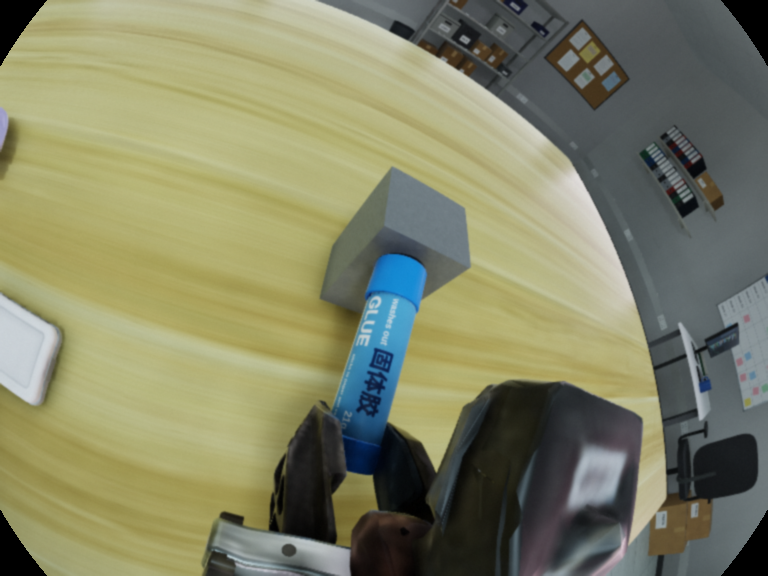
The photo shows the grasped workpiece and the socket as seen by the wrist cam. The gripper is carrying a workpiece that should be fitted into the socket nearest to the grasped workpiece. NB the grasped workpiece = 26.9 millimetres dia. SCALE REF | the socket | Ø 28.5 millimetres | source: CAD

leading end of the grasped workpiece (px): (401, 269)
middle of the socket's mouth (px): (398, 269)
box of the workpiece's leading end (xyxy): [376, 253, 426, 282]
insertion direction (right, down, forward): [0.10, -0.84, 0.53]
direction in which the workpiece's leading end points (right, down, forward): [0.27, -0.85, 0.45]
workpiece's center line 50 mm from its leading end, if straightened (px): (393, 363)
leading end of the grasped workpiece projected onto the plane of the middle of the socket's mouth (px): (402, 260)
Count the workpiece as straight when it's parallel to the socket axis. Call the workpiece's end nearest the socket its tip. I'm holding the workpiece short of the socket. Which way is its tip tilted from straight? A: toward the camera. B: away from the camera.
A
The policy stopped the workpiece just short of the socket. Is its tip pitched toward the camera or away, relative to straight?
Its tip is pitched toward the camera.
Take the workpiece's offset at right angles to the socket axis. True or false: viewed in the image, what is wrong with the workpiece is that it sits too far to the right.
True
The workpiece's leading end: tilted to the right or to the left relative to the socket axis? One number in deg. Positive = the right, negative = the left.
10
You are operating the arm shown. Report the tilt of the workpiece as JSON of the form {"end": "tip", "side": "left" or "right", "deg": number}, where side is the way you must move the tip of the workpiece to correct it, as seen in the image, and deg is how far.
{"end": "tip", "side": "left", "deg": 10}
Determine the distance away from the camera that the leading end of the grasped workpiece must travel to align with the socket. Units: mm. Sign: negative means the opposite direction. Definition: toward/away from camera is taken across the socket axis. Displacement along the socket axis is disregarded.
8
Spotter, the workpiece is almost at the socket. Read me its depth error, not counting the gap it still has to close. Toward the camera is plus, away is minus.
+8 mm
